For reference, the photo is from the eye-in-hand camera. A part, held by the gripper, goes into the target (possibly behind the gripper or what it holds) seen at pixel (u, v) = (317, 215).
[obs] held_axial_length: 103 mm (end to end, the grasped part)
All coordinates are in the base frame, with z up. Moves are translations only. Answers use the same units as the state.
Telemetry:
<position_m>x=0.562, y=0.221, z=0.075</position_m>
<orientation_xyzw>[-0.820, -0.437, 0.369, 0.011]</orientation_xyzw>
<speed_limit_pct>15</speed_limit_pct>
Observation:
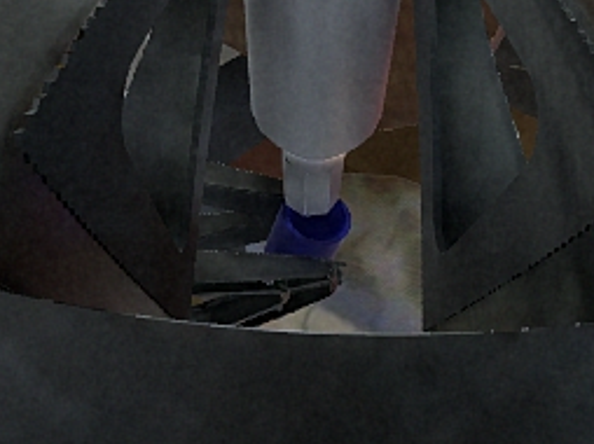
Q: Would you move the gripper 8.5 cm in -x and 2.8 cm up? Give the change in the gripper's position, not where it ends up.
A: x=-0.085, y=0.000, z=0.028
